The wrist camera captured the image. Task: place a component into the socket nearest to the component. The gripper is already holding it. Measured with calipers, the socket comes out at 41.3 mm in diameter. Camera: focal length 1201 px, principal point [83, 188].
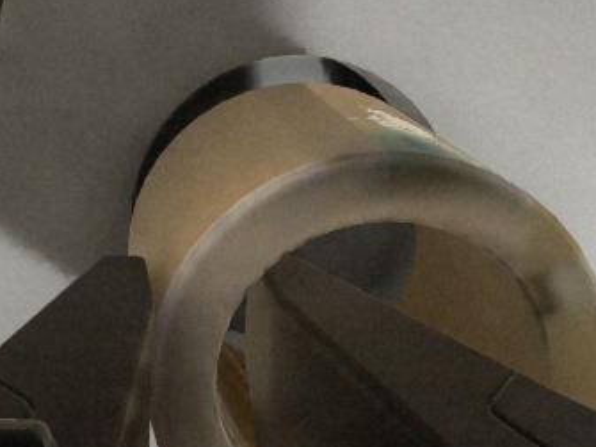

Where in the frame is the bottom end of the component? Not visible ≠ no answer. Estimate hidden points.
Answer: [297, 250]

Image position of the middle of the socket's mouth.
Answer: [293, 218]

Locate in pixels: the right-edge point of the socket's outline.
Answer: [455, 218]

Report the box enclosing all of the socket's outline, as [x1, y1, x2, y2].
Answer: [132, 56, 455, 373]

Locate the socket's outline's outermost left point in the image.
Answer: [130, 219]

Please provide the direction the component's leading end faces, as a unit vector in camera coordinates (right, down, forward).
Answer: [0.00, -0.23, 0.97]

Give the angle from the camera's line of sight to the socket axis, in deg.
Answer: 15.8

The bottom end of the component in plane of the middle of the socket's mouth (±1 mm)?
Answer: No

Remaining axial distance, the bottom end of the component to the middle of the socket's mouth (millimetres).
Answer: 11.5 mm

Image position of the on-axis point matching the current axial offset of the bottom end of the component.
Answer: [312, 238]

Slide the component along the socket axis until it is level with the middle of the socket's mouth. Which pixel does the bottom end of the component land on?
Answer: [279, 230]

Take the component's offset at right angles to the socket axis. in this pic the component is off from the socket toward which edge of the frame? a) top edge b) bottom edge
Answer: b

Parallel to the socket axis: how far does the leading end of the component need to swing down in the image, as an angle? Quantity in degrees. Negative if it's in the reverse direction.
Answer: 3.1

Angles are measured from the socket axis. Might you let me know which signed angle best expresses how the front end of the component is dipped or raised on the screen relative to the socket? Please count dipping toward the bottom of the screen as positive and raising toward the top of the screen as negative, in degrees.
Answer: -3.1°

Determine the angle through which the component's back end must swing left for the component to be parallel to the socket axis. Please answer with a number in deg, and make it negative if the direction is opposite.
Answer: -0.7
